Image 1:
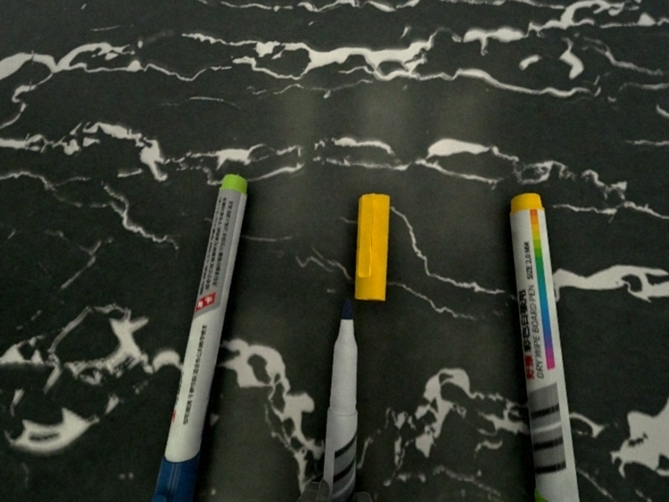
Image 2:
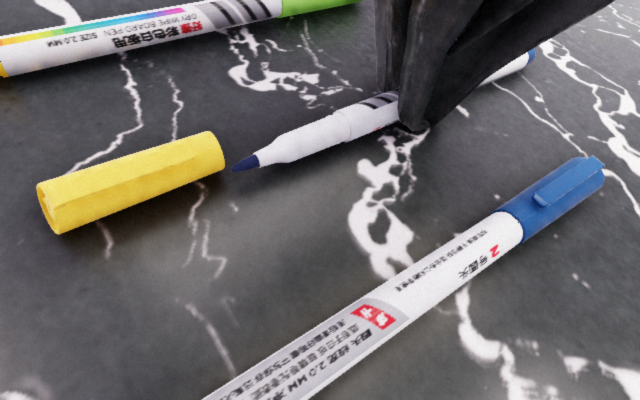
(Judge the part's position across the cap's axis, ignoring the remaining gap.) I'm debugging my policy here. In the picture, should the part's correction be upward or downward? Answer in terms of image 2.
Upward
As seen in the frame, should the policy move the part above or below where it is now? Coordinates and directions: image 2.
Above
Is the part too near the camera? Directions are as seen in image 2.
Yes
